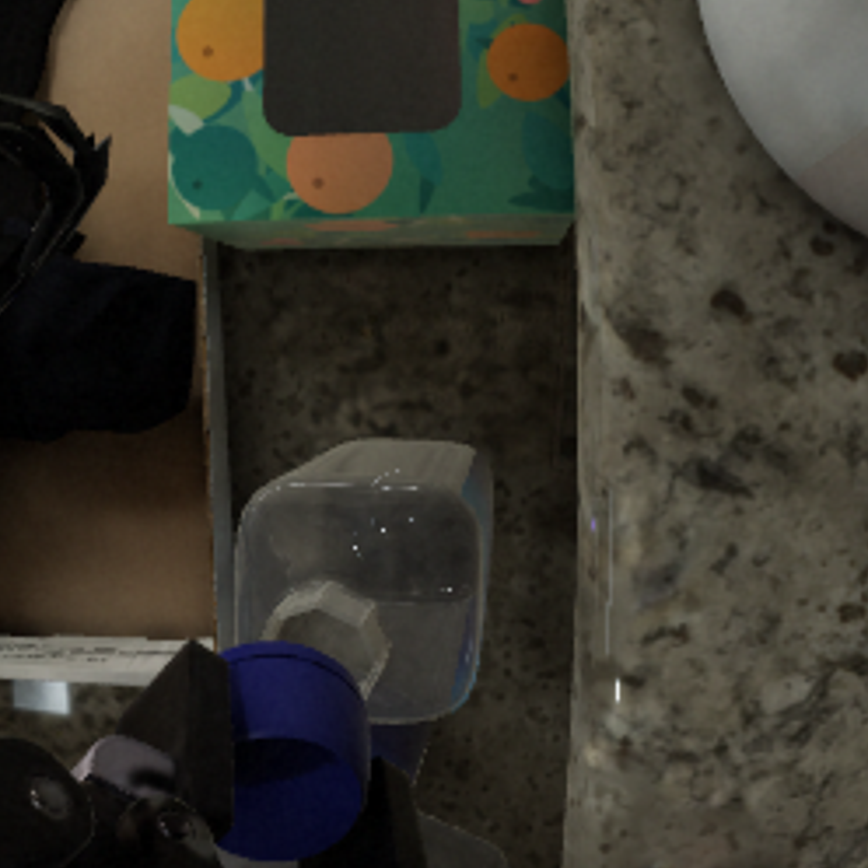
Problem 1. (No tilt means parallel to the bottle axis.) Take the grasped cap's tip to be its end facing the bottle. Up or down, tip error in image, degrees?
Up 16°

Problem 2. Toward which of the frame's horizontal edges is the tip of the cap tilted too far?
Toward the top edge

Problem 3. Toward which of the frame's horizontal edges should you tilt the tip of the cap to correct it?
Toward the bottom edge

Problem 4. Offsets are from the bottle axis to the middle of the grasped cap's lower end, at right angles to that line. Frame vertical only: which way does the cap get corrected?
Toward the bottom

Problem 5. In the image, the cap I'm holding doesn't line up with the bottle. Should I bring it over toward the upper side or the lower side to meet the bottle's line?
lower

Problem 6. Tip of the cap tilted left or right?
Left
